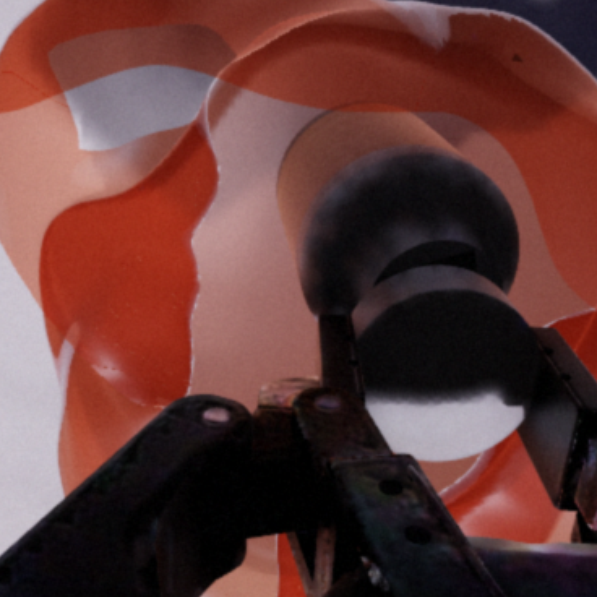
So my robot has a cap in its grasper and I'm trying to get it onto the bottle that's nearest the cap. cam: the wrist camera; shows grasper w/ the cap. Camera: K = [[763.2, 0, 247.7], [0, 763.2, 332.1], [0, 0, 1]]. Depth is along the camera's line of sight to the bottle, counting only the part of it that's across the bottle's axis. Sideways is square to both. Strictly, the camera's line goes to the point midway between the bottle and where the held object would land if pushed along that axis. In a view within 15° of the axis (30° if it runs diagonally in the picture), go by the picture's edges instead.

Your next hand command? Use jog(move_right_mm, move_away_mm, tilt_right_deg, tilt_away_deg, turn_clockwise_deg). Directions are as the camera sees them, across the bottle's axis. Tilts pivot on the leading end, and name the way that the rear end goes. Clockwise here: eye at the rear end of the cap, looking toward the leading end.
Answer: jog(6.1, -4.1, 3, 7, 0)
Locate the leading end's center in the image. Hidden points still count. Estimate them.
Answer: (430, 350)
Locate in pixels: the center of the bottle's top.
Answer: (435, 304)
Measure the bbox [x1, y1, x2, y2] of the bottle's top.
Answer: [368, 239, 503, 363]
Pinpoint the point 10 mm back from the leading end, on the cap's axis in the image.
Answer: (439, 370)
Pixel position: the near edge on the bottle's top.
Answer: (404, 251)
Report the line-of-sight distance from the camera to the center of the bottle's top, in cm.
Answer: 17.7 cm
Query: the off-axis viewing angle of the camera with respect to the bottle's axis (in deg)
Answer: 31
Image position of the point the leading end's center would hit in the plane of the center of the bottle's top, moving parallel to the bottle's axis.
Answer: (419, 331)
